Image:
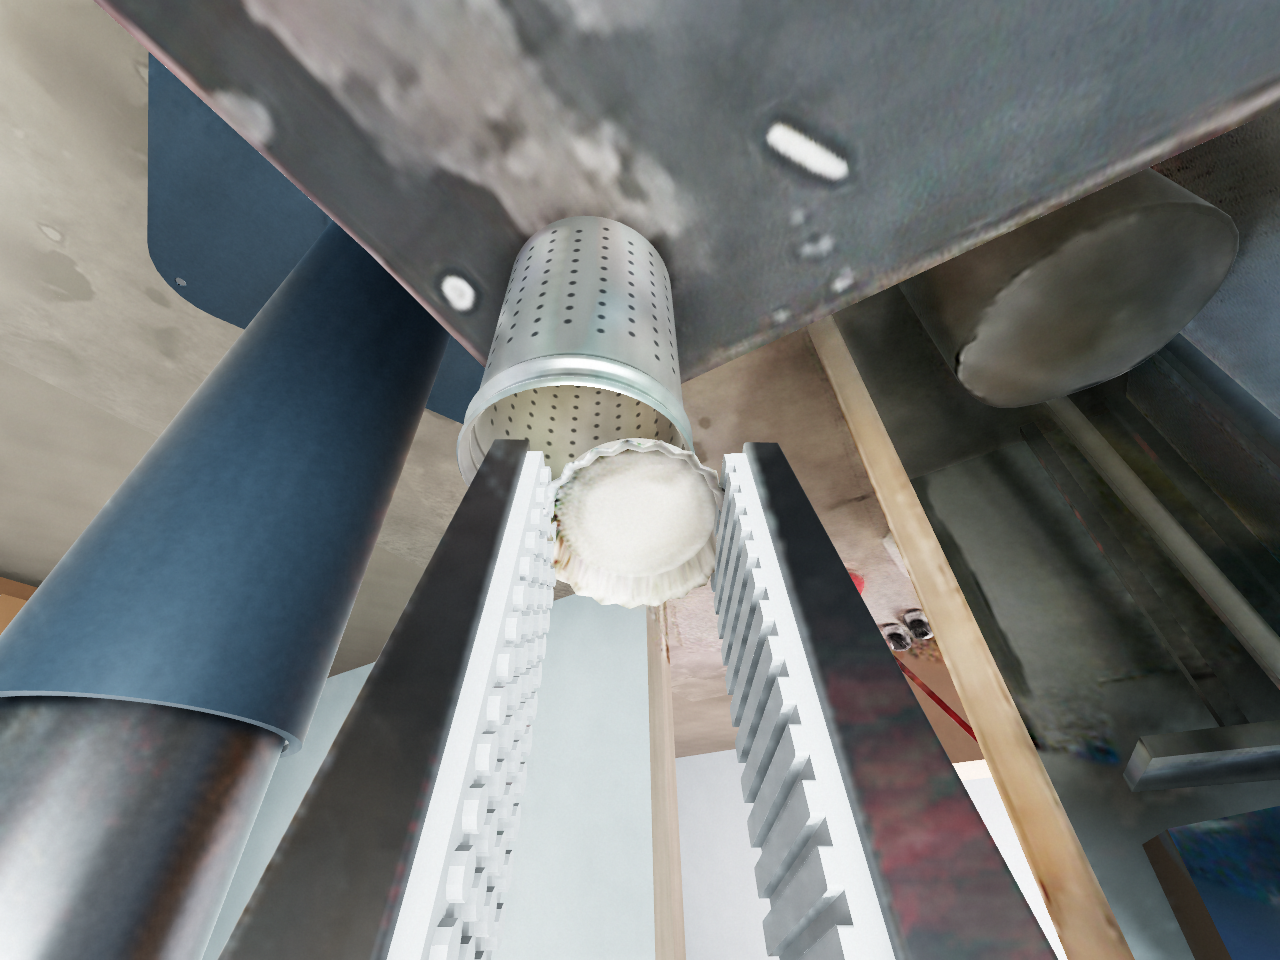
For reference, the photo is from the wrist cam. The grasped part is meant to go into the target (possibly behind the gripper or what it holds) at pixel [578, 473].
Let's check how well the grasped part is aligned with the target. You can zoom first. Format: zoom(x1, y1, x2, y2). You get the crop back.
zoom(340, 180, 920, 760)
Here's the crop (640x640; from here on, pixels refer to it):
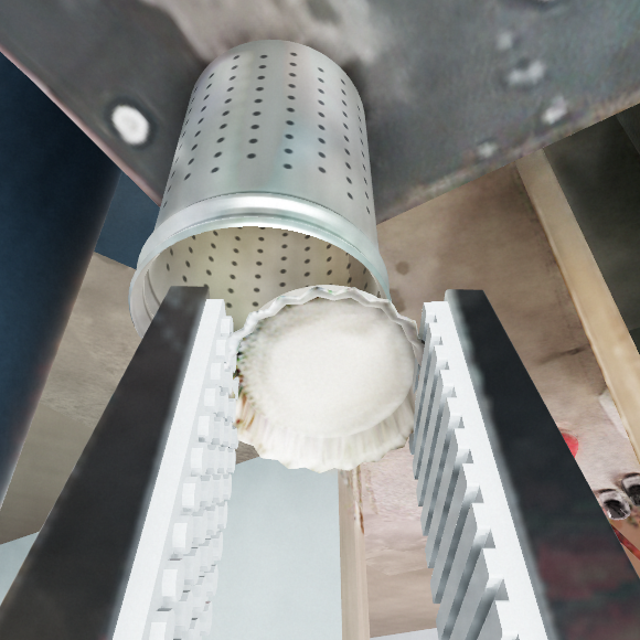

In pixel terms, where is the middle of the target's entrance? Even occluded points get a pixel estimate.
x=263, y=323

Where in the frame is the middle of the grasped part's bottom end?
x=325, y=364

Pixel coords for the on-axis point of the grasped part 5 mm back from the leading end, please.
x=326, y=385

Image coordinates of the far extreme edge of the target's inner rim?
x=265, y=392

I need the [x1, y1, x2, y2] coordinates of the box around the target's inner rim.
[132, 226, 388, 392]

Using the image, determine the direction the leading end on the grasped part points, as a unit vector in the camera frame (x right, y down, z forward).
[-0.02, -0.52, 0.86]

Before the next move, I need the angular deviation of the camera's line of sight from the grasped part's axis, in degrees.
34°

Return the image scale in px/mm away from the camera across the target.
4.4

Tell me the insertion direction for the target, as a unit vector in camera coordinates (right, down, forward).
[-0.02, -0.77, 0.63]

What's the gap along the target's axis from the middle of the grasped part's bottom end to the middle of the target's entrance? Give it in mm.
7 mm

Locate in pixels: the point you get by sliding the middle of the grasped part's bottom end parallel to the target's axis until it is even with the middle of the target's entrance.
x=325, y=323

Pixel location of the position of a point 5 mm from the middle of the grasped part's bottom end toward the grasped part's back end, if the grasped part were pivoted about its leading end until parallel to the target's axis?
x=326, y=394

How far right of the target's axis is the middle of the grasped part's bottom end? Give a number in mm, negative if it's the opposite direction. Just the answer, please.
9

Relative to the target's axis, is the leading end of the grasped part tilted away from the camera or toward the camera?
Away

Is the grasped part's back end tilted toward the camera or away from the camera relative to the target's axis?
Toward

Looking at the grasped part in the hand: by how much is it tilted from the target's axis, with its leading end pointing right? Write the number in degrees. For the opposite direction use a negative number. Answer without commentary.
1

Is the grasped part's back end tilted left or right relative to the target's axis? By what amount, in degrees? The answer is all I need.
Left, 1°
